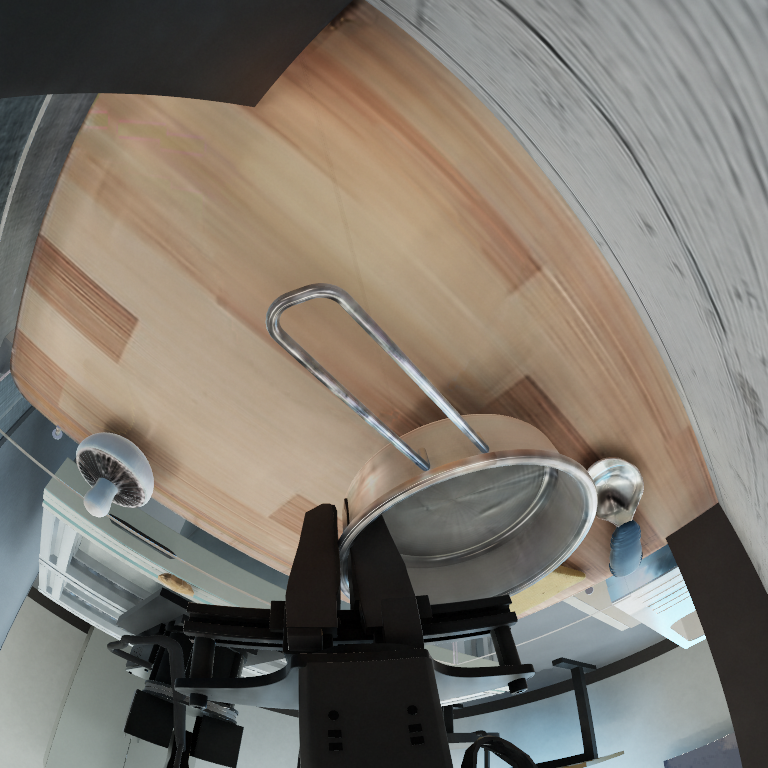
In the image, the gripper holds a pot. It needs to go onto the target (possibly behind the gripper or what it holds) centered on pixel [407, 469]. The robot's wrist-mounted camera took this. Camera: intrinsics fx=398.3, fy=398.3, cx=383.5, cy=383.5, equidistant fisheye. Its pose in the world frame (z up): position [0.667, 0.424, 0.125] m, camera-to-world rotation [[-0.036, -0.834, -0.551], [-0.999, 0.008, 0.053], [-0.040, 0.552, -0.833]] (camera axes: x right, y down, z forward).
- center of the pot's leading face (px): (453, 498)
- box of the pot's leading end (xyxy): [344, 411, 550, 558]
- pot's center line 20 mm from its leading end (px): (467, 538)
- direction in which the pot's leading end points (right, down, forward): [-0.14, -0.53, 0.84]
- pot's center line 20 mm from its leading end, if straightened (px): (457, 539)
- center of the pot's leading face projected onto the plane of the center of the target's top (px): (448, 459)

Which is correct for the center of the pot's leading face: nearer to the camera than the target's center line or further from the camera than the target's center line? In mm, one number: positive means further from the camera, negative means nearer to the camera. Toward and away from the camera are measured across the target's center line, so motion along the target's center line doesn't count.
-4.2

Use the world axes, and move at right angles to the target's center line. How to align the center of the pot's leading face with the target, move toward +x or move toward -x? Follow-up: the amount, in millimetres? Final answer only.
5.6 mm -x

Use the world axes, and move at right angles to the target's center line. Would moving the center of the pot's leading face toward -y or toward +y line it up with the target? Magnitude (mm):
18.0 mm +y

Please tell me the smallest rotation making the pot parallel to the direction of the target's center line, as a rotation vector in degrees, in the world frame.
[-10, -1, 0]

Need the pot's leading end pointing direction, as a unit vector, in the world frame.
[-0.02, 0.18, -0.98]

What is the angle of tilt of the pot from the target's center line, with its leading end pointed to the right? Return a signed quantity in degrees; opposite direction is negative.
-10

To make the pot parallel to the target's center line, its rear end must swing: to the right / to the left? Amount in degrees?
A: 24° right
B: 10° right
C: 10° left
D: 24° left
C
